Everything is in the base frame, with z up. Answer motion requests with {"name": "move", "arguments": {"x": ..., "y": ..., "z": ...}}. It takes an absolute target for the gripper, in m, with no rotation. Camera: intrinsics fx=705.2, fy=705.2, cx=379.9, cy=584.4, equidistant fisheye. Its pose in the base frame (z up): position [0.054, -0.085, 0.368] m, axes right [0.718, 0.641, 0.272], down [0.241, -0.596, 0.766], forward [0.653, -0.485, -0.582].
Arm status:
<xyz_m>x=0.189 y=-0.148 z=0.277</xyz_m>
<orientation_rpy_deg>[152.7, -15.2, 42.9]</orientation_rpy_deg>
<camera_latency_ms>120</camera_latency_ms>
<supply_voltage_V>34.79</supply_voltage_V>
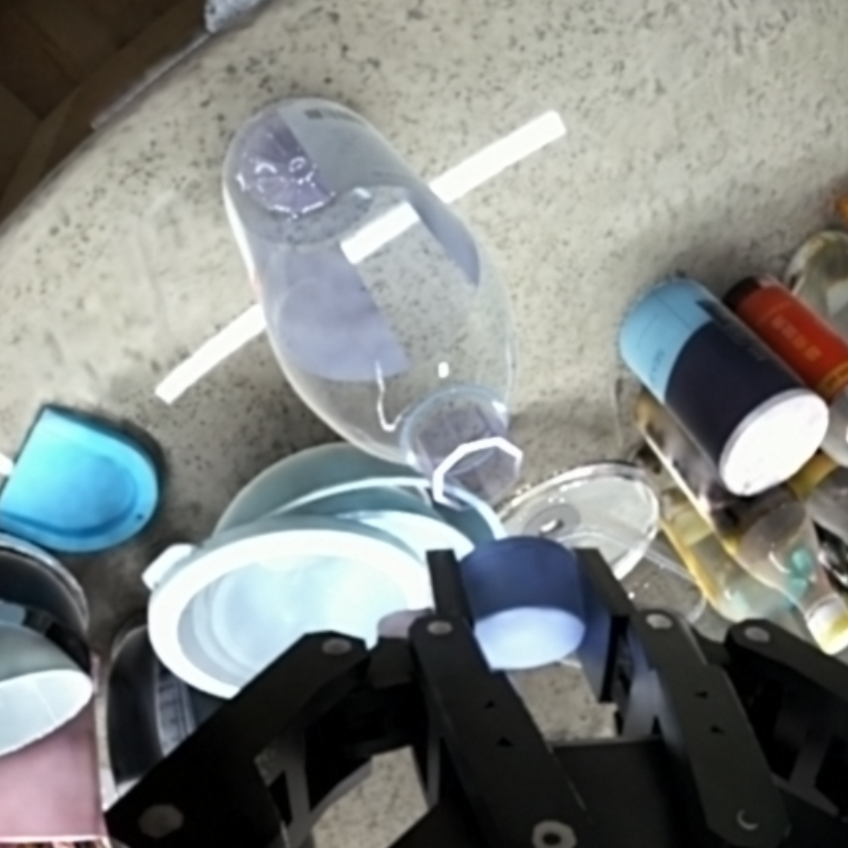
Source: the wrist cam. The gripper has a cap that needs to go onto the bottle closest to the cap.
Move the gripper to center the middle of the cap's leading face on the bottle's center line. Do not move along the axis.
{"name": "move", "arguments": {"x": 0.183, "y": -0.142, "z": 0.277}}

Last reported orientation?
[152.7, -15.2, 42.9]
